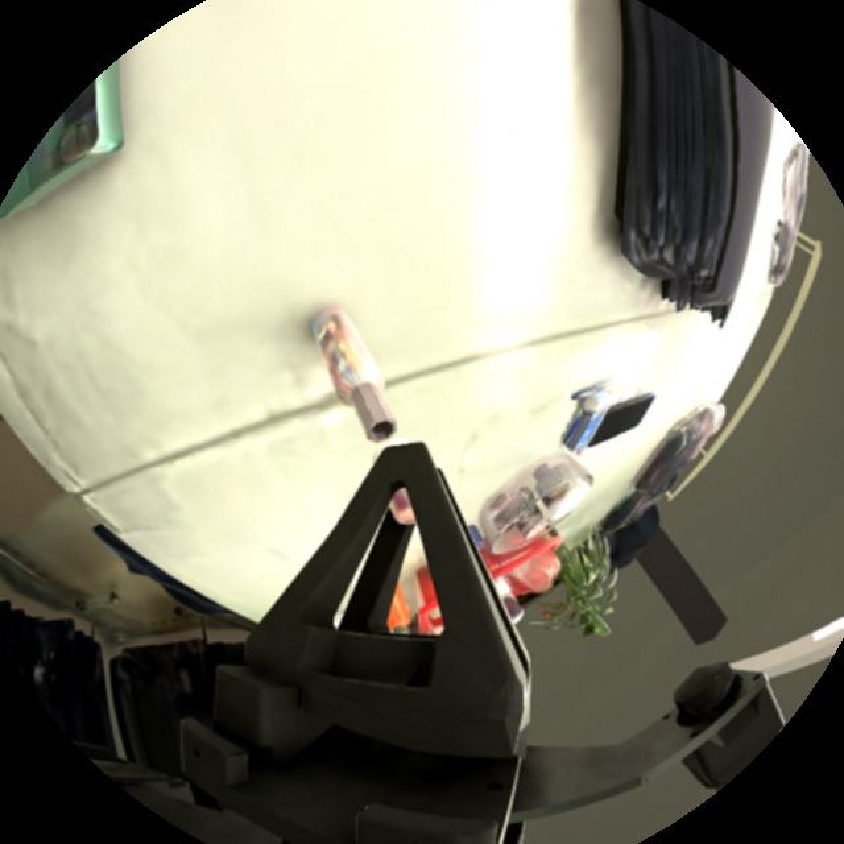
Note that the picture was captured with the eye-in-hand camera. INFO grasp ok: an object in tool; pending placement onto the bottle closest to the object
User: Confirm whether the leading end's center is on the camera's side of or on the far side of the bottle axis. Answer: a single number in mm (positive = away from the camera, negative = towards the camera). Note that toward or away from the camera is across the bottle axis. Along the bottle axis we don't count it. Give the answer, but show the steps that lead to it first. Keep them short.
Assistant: Leading end at (392, 453), bottle at (381, 430)
Gap along the axis ≈ 9.5 mm
Pushed straight on, it lands at (384, 435)
Its miss has a component of 5.4 px away from the camera
Scale that way ≈ 1.76 px/mm
Offset = 5.4 / 1.76 = 3.1 mm
Final answer: 3.1
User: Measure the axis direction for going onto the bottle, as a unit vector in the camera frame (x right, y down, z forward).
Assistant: [-0.41, -0.64, 0.65]
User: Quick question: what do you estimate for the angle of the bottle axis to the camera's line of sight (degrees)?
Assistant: 48 degrees
